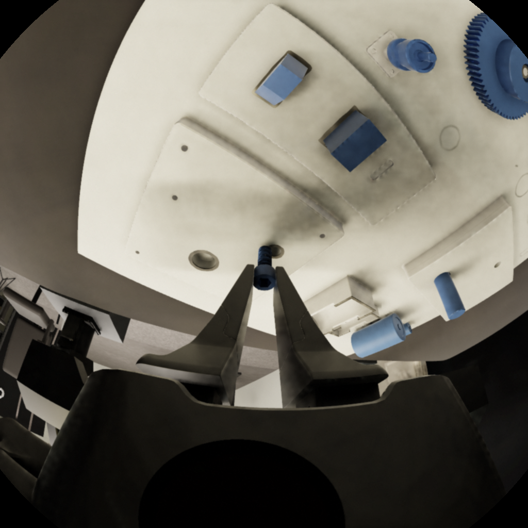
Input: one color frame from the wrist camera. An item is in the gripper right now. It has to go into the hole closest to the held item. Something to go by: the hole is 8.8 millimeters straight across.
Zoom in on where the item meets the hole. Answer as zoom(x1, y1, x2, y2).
zoom(220, 210, 320, 310)
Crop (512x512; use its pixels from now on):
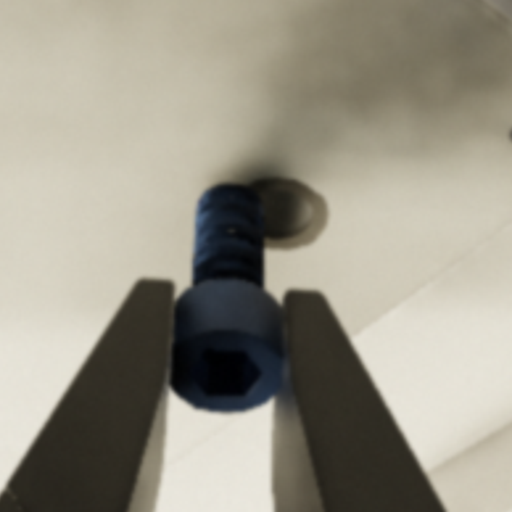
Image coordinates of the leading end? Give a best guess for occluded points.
[229, 206]
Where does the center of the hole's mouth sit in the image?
[277, 215]
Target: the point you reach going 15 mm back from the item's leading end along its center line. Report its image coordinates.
[227, 288]
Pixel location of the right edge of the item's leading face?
[264, 207]
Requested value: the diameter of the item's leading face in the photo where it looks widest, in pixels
67
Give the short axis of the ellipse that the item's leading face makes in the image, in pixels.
53
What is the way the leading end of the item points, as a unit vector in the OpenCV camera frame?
[0.02, -0.66, 0.75]
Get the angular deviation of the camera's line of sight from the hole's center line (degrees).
46
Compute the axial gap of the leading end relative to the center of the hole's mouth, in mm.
1
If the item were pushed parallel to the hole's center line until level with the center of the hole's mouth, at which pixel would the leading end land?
[230, 201]
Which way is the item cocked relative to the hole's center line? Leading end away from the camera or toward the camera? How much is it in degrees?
8 degrees away
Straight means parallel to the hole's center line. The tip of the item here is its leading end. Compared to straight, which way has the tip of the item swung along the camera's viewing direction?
Away from the camera
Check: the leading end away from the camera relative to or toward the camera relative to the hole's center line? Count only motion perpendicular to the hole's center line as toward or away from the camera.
toward
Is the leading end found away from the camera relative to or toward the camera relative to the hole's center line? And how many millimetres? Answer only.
2 mm toward
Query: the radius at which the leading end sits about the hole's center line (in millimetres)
6
